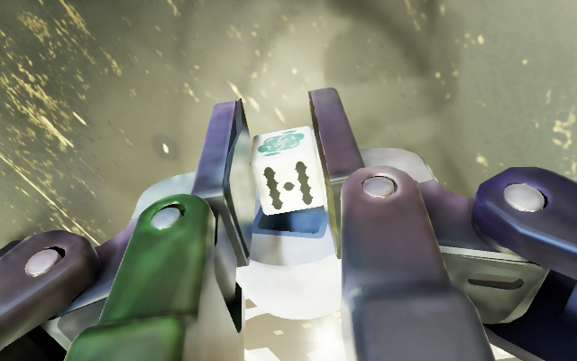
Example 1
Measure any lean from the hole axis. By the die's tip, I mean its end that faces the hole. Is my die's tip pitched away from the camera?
No.
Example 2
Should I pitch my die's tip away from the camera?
Yes.
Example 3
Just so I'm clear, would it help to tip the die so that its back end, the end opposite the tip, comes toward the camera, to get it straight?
Yes
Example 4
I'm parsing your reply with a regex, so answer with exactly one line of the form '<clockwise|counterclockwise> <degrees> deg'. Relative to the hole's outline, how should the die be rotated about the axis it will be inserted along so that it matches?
clockwise 18 deg
